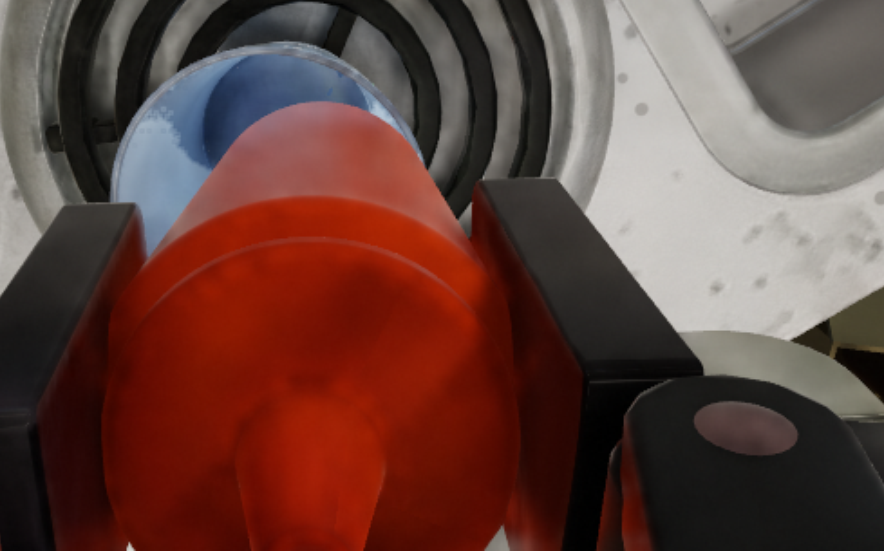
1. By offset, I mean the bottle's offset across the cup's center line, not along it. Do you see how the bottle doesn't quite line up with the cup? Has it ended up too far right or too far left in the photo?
It's ended up too far right.
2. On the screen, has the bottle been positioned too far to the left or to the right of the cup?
It has been positioned too far to the right.
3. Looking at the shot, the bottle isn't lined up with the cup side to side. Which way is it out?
Right
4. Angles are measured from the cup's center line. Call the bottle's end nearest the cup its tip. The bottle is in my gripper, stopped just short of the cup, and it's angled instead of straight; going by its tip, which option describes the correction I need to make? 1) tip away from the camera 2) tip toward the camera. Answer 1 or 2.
2
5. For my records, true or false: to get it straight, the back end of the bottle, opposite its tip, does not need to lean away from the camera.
False
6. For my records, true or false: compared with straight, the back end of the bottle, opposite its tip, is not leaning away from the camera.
True
